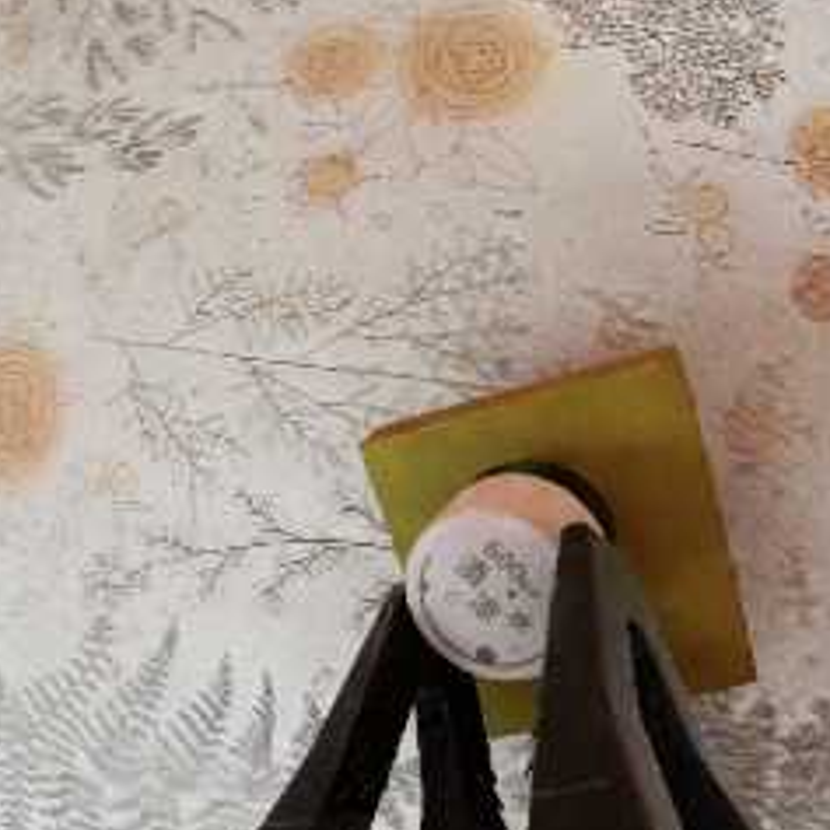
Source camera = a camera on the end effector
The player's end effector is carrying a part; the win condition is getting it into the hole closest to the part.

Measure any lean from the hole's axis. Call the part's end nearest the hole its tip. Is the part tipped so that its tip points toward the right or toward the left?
Its tip points toward the right.

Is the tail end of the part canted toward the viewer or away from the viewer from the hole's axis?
away

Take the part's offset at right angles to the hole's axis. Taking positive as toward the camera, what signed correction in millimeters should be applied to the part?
-2.3 mm

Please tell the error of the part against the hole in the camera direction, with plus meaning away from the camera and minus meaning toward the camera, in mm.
-2.3 mm
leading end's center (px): (522, 559)
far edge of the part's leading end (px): (505, 633)
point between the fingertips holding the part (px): (506, 568)
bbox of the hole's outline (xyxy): [447, 460, 615, 617]
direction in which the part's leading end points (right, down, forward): [0.36, -0.24, 0.90]
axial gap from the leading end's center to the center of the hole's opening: 13.9 mm
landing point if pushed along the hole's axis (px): (530, 528)
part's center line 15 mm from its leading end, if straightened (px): (512, 599)
